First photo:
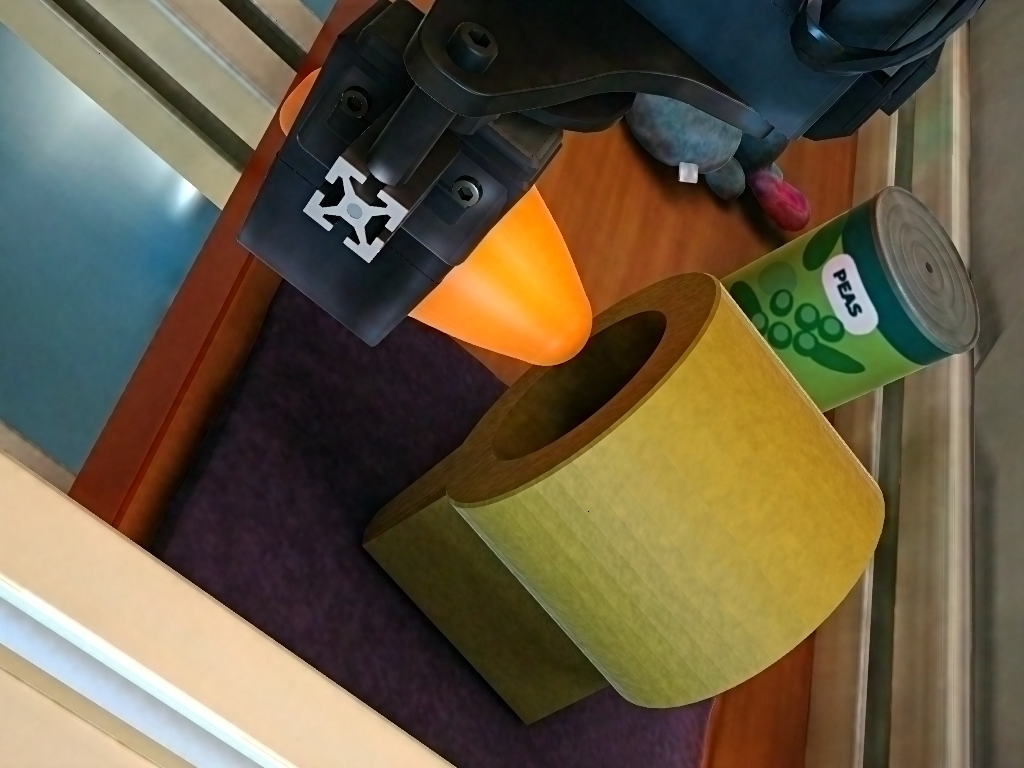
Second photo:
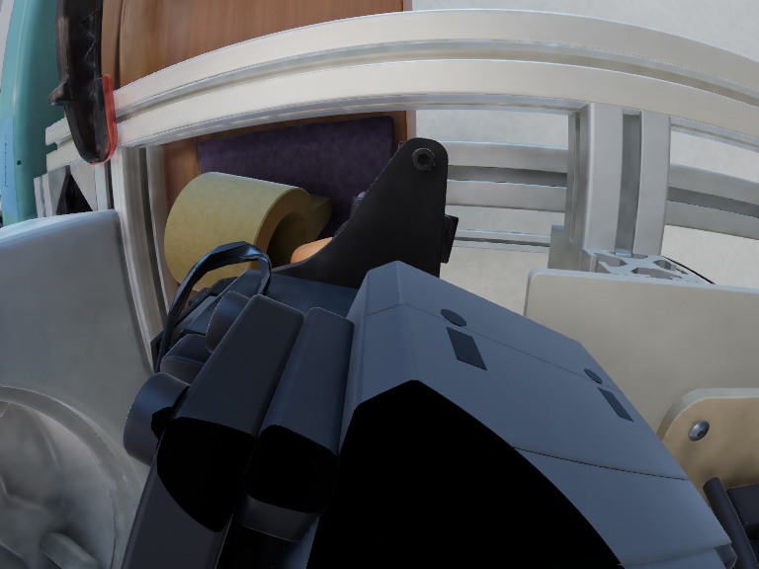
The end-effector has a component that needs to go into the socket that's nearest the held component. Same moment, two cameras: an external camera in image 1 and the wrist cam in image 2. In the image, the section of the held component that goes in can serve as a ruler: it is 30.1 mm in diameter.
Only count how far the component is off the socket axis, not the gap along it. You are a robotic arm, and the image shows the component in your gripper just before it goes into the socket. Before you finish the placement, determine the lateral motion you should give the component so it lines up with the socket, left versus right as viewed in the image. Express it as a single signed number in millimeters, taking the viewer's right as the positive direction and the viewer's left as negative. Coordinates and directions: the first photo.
-4 mm
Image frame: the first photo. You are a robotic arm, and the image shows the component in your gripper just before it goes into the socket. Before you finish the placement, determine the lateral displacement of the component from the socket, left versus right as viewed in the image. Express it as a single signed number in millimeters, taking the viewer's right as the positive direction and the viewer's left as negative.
+4 mm
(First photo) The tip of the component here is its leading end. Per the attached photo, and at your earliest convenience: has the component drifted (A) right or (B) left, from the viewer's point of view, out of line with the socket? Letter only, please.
A
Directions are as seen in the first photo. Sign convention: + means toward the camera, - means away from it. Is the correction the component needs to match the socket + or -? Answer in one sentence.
The correction is -.
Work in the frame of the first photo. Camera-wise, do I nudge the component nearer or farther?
farther
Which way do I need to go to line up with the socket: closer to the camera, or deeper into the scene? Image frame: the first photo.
Deeper into the scene.
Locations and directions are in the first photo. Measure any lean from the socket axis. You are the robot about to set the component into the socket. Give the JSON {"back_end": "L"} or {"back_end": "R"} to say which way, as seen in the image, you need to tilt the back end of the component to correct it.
{"back_end": "R"}
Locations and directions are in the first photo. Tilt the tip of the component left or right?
Left
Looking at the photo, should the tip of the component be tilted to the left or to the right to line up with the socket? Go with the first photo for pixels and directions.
To the left.
